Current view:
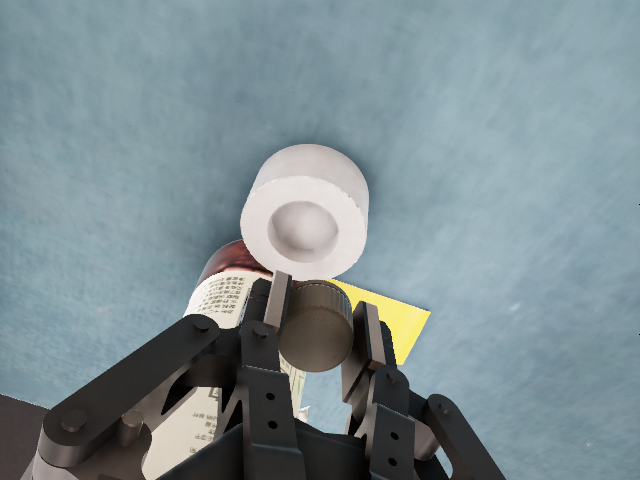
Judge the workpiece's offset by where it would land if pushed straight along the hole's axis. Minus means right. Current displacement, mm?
-11.6 mm

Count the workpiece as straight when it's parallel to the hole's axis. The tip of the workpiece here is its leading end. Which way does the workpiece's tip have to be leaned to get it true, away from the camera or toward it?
Toward

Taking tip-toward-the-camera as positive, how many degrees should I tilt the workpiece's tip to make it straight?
10.8 degrees

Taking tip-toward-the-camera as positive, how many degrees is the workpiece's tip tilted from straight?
-10.8 degrees

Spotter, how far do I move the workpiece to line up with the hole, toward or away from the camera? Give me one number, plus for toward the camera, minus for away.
+15.4 mm

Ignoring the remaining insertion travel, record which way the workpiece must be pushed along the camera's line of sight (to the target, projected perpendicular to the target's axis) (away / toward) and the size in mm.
Toward, 15.4 mm

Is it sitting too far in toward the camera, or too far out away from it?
Too far out away from it

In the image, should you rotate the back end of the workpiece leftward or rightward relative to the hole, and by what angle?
Leftward, 3.6°

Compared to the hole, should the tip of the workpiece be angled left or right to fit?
Right.
